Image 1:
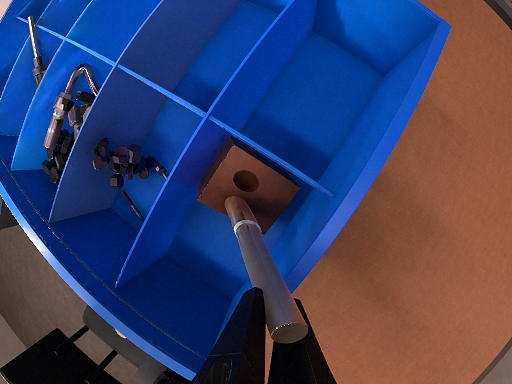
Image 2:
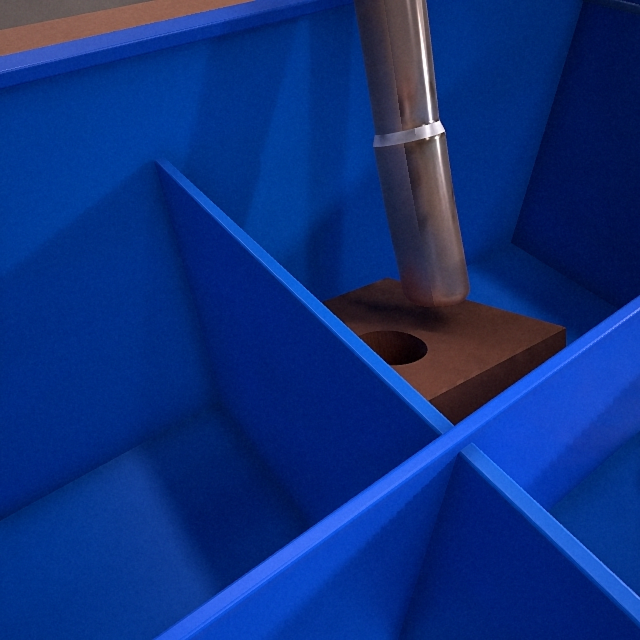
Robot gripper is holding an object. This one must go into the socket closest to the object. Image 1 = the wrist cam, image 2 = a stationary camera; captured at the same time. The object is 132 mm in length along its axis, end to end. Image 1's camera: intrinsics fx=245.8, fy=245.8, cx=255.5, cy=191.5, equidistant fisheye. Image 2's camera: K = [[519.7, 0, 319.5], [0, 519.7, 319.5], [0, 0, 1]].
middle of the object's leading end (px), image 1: (236, 204)
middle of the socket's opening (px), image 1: (246, 181)
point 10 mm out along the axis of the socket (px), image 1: (248, 185)
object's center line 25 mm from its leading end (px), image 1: (241, 217)
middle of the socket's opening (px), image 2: (387, 346)
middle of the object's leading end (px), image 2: (436, 297)
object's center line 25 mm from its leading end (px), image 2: (422, 211)
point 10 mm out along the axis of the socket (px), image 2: (382, 312)
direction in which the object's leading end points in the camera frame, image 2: [0.23, 0.90, 0.37]
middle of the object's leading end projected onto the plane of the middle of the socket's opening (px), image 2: (438, 320)
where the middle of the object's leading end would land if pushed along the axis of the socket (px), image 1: (235, 200)

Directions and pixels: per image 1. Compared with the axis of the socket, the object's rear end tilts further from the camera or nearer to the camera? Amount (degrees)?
1° nearer

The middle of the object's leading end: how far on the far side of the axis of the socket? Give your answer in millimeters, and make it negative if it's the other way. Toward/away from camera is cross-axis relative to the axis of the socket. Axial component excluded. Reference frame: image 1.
+15

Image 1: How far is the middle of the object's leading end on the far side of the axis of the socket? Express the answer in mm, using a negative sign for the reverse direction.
+15

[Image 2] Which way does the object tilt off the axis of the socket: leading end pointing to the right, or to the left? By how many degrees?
4° right

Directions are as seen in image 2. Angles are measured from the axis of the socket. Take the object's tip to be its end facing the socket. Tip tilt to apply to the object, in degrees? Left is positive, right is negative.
+4°
